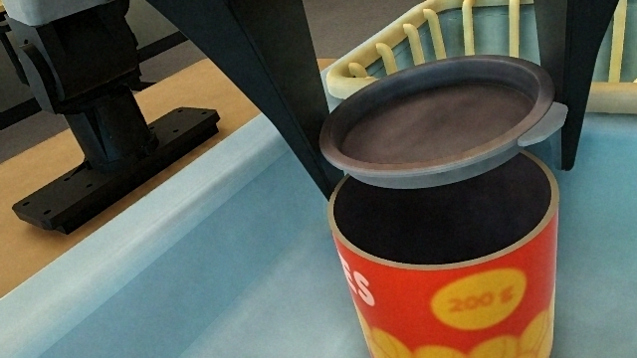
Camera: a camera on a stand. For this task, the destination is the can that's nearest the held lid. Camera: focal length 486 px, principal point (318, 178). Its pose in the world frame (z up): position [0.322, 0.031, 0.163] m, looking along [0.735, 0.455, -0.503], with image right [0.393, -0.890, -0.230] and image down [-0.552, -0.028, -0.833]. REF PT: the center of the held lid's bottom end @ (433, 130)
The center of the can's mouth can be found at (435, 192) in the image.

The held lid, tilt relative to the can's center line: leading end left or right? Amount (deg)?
5 degrees right

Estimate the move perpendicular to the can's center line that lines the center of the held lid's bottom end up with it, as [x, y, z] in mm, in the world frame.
[-15.9, -2.8, 0.0]

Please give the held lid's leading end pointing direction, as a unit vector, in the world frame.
[0.05, -0.08, -1.00]

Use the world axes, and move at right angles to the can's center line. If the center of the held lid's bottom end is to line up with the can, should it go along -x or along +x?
-x

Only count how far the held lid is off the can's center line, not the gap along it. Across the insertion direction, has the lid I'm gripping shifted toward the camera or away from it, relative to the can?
It has shifted away from the camera.

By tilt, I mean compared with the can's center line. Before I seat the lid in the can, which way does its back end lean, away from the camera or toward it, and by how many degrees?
Toward the camera, by 2 degrees.

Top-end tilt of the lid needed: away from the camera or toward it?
The top end needs tilting 2° away from the camera.

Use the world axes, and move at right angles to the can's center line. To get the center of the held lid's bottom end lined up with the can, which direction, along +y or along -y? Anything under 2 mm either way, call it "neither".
-y

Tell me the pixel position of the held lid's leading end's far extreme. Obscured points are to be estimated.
(427, 90)

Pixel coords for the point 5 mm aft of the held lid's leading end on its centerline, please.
(430, 115)

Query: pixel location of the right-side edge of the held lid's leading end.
(538, 106)

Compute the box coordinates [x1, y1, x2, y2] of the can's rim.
[333, 141, 551, 264]

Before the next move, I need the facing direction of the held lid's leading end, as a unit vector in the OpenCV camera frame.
[0.32, 0.80, 0.50]

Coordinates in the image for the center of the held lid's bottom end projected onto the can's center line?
(431, 158)

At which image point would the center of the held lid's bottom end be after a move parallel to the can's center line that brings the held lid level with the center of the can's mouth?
(437, 162)
